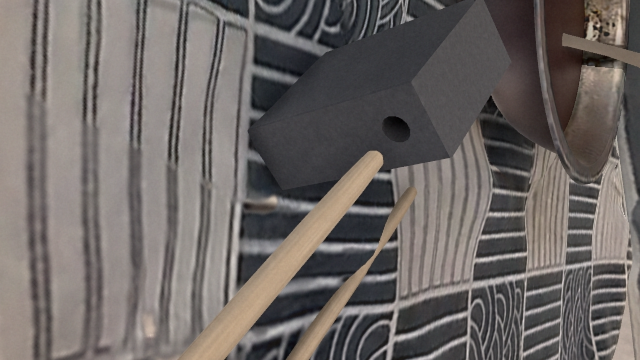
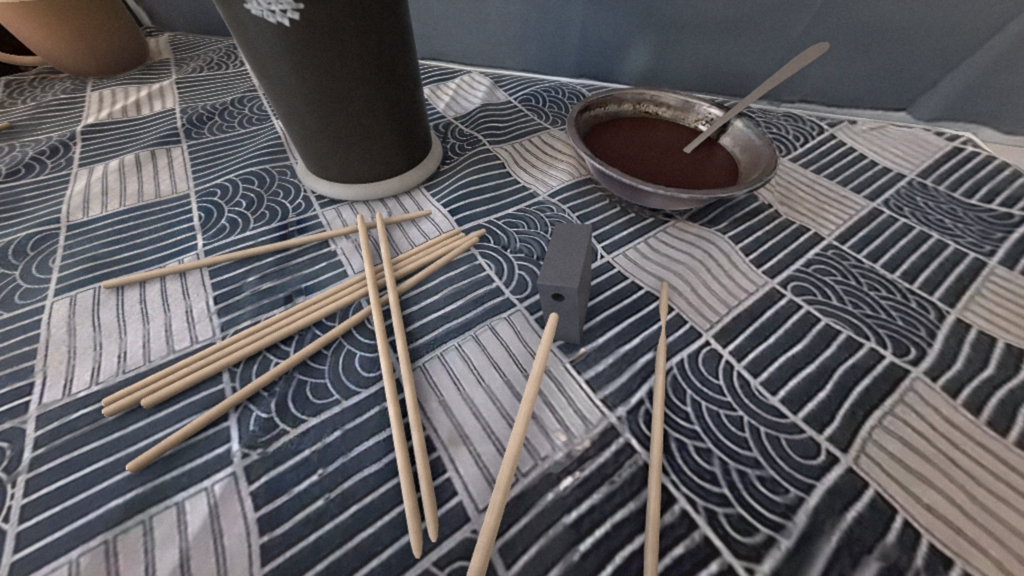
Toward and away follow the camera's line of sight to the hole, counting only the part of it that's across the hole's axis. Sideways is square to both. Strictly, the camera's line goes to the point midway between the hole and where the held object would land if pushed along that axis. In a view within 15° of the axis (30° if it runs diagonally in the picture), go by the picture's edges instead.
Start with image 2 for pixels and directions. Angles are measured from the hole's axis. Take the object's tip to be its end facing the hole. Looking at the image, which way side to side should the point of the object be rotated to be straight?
Left
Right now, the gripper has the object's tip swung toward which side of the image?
Right
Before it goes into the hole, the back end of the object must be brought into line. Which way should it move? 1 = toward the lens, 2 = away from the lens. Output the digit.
1
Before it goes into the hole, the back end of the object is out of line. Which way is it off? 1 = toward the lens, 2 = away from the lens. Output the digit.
2
